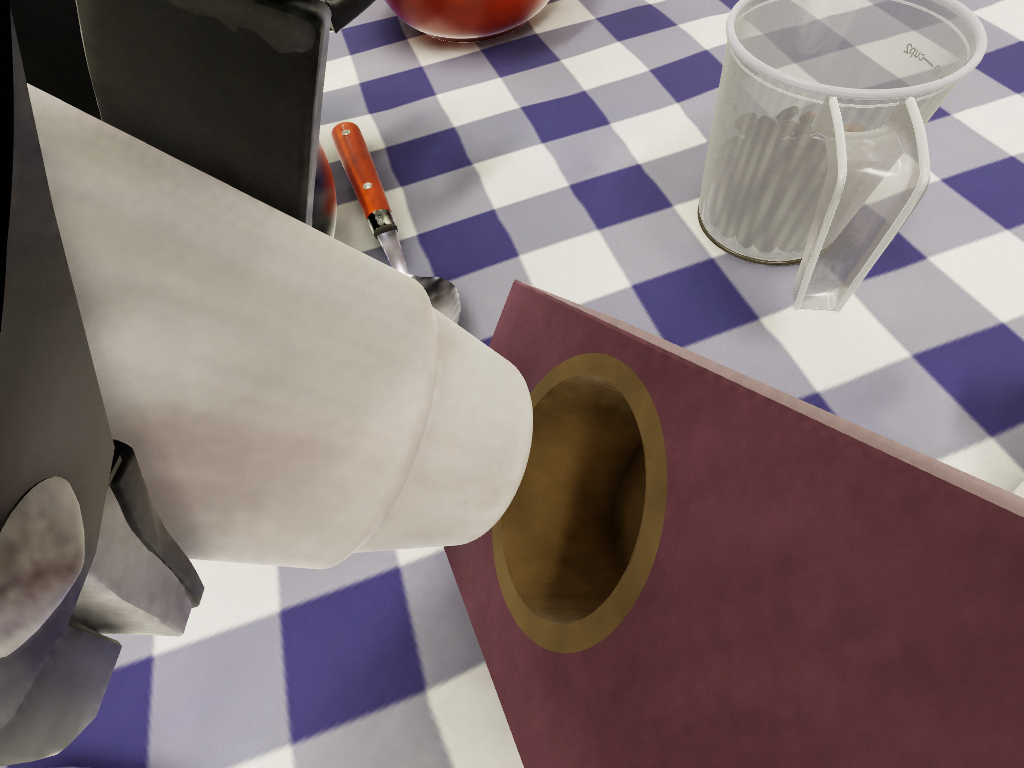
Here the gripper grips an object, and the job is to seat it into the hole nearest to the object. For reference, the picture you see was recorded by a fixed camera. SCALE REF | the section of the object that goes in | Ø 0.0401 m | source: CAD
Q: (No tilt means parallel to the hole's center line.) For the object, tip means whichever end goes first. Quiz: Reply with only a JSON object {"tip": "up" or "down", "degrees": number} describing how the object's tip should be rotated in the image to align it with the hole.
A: {"tip": "up", "degrees": 3}
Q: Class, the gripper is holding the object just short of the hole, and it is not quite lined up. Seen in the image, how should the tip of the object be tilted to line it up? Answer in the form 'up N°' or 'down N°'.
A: up 3°
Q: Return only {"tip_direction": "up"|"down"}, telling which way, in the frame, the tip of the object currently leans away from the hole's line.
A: {"tip_direction": "down"}
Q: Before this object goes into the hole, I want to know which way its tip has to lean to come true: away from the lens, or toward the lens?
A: Toward the lens
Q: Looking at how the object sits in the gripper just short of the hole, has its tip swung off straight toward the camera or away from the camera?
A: Its tip has swung 6° away from the camera.
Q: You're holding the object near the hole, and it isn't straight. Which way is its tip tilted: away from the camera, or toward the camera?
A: away
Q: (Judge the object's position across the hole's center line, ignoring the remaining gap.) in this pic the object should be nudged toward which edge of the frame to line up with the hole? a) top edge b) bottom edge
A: b
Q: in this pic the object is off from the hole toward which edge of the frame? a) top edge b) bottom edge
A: a
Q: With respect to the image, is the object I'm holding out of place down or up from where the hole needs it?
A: up
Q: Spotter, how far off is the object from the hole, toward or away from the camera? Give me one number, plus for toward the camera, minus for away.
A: +1.3 mm
